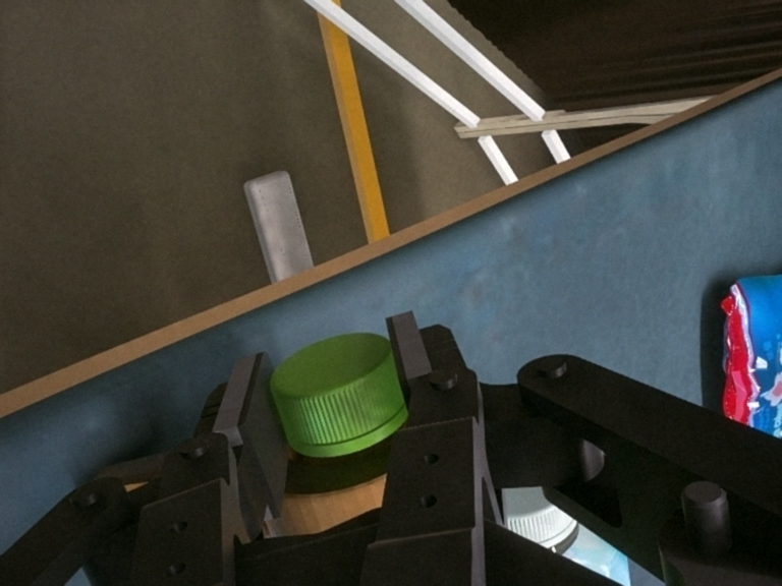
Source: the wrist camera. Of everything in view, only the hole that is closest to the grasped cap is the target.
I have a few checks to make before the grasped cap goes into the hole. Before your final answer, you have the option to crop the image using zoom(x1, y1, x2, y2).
zoom(200, 310, 450, 560)
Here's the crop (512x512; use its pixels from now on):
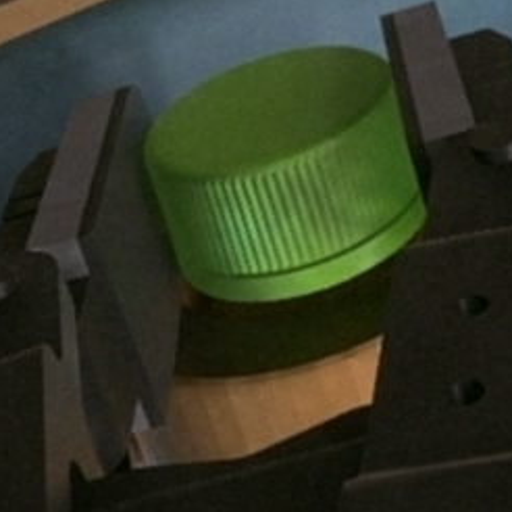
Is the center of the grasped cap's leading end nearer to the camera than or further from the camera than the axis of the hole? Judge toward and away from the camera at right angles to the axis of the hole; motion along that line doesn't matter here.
Nearer
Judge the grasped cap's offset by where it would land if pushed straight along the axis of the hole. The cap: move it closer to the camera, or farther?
Farther
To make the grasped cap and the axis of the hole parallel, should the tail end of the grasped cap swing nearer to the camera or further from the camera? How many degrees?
Nearer, 0.7 degrees
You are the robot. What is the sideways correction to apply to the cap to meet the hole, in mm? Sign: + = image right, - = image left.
-1.8 mm
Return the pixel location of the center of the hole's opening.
[297, 241]
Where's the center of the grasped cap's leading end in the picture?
[307, 222]
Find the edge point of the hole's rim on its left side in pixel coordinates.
[174, 283]
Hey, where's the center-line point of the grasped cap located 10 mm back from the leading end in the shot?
[282, 147]
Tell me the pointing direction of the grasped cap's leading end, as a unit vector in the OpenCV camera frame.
[0.26, 0.90, 0.34]
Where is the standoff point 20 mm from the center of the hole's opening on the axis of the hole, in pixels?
[250, 95]
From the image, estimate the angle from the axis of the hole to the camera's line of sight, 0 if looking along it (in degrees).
60.5 degrees
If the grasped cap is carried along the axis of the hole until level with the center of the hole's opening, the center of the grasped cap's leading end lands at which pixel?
[320, 263]
